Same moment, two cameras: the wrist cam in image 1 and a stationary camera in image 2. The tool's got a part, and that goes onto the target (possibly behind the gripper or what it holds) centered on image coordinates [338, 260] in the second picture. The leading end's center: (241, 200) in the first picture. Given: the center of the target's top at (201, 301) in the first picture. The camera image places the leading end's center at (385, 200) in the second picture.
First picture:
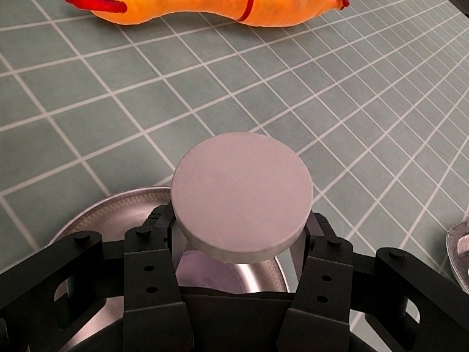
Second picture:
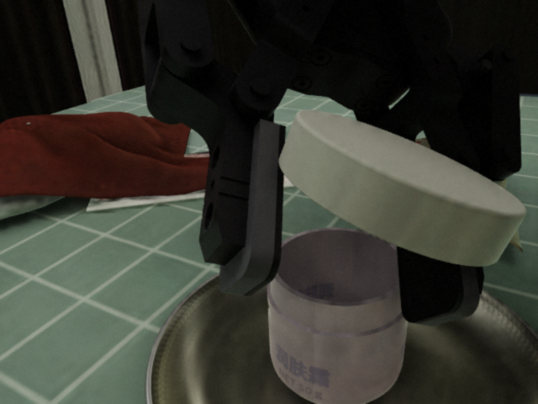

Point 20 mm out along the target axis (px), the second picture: (340, 206)
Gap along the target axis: 37.1 mm
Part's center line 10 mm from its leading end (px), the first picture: (242, 186)
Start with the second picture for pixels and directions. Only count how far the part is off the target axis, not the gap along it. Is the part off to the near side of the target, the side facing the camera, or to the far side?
near
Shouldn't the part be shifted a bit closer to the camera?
No
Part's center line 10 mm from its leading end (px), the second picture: (404, 160)
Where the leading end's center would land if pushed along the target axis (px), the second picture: (375, 324)
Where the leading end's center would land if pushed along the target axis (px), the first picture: (209, 235)
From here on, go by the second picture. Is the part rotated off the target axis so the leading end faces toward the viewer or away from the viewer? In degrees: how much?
Toward, 9 degrees
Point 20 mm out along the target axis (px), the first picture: (218, 289)
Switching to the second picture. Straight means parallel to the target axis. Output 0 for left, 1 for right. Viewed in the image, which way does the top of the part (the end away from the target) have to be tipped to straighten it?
0
